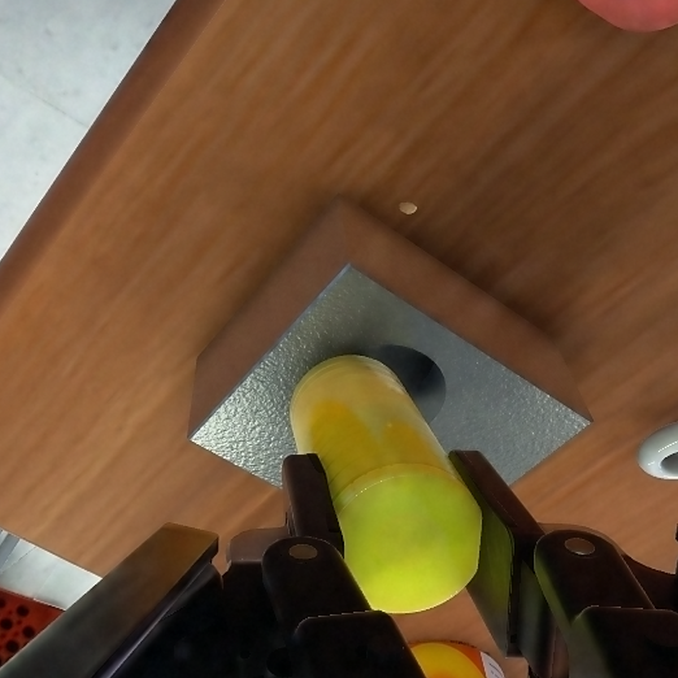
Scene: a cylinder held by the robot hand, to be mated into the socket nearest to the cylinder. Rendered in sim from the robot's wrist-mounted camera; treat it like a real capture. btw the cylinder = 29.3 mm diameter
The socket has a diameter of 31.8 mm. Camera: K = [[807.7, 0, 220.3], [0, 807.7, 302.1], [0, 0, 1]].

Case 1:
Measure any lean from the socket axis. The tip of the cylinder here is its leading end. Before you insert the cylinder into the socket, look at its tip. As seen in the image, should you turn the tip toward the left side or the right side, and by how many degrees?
The right side, 7.7 degrees
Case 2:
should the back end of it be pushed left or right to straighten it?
left
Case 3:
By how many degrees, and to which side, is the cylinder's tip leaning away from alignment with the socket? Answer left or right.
7.7 degrees, left
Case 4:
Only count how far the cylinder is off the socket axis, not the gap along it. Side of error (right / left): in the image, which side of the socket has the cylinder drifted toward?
Left
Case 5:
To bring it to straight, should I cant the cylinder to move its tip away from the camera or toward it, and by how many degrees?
Tip toward the camera, 15.8°
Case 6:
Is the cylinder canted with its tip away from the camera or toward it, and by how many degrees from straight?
Tip away from the camera, 15.8°
